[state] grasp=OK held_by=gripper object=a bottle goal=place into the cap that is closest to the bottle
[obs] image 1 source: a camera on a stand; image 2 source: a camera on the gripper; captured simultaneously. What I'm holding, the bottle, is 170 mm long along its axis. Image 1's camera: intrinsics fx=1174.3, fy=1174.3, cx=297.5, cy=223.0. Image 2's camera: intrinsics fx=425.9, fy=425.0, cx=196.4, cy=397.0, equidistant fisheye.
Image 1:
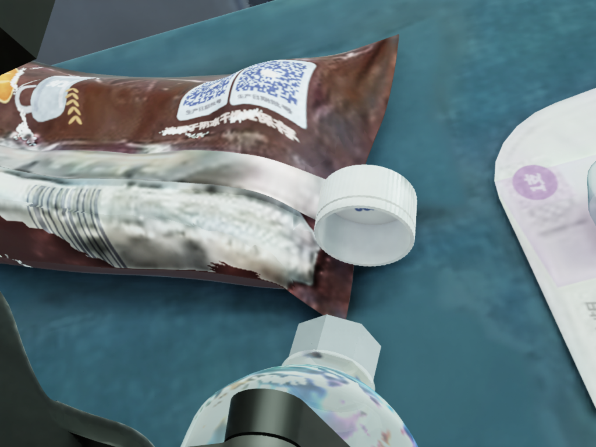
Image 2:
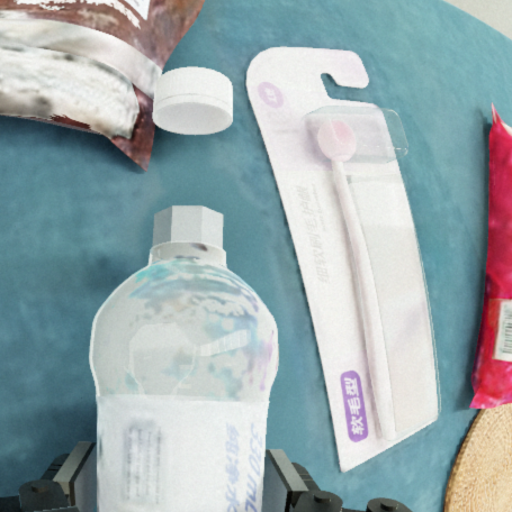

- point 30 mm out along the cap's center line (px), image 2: (190,190)
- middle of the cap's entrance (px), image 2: (192,119)

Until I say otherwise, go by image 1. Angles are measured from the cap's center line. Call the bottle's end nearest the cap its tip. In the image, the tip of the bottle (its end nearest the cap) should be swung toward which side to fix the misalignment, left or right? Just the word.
left

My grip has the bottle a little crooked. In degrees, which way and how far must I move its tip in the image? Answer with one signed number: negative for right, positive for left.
6.3°
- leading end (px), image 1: (336,345)
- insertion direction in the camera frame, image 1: [0.12, -0.78, 0.61]

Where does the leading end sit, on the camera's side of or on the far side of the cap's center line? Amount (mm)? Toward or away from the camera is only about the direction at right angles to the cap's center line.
5.8 mm to the camera's side

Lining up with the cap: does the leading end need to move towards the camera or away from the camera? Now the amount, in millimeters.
5.8 mm away
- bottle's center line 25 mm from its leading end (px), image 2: (186,287)
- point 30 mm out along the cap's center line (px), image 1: (354,320)

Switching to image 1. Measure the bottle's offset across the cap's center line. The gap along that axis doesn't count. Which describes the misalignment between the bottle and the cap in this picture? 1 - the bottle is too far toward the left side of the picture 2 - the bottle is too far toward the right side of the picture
1

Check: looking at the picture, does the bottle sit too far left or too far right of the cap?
Too far left
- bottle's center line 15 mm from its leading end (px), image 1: (325,388)
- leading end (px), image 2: (189,219)
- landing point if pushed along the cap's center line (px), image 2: (193,111)

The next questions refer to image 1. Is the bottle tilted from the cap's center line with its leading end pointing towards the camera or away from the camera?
away

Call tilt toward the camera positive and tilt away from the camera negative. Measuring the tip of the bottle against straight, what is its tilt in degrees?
-7.8°
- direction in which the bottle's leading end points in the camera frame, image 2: [0.03, -1.00, -0.02]
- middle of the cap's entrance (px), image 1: (364,236)
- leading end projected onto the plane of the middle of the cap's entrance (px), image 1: (351,223)

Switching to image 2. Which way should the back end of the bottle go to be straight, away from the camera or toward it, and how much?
Away from the camera, 10.0 degrees.

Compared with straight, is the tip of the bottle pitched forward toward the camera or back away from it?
The tip is pitched back away from the camera.
